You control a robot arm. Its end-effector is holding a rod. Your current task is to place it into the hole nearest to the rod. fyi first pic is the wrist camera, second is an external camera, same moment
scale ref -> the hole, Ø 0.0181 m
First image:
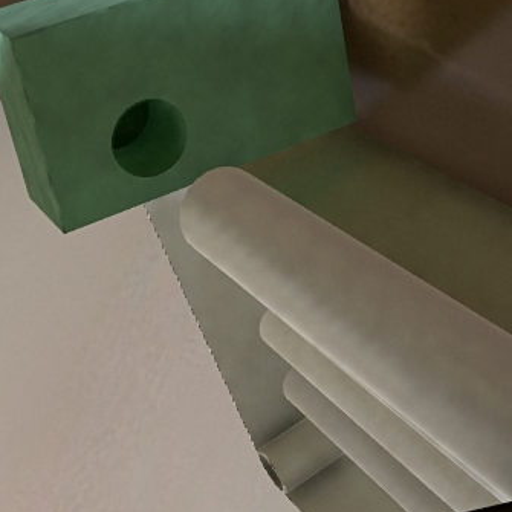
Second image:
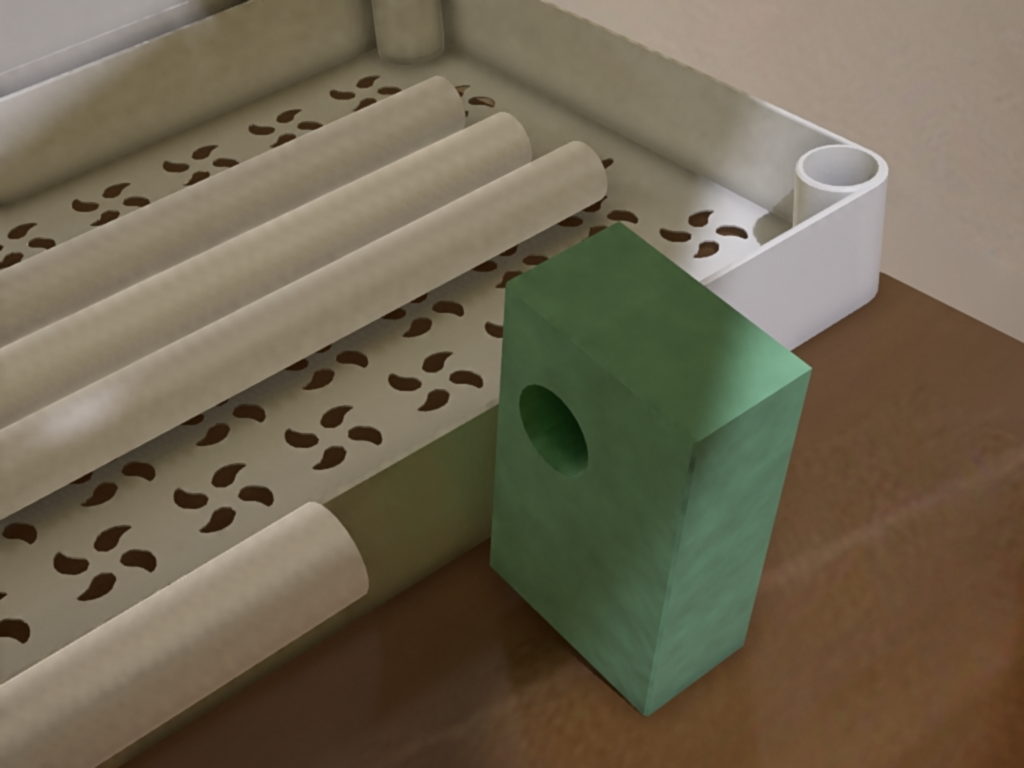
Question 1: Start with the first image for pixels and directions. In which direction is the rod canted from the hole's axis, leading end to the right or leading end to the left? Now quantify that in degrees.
0 deg
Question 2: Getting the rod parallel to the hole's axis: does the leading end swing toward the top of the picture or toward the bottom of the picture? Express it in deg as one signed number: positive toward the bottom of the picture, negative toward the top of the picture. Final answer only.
0
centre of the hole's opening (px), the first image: [149, 138]
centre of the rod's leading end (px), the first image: [221, 210]
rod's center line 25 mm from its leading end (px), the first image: [288, 257]
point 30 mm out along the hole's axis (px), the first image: [207, 178]
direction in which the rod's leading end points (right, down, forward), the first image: [-0.46, -0.29, 0.84]
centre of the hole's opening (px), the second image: [553, 431]
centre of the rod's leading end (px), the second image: [335, 549]
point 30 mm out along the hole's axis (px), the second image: [417, 513]
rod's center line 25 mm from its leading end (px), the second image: [202, 631]
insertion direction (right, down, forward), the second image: [0.76, -0.44, 0.47]
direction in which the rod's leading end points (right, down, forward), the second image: [0.76, -0.45, 0.47]
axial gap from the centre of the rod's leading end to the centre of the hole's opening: 47.4 mm
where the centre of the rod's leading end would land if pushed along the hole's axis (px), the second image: [559, 414]
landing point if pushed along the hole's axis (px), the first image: [127, 141]
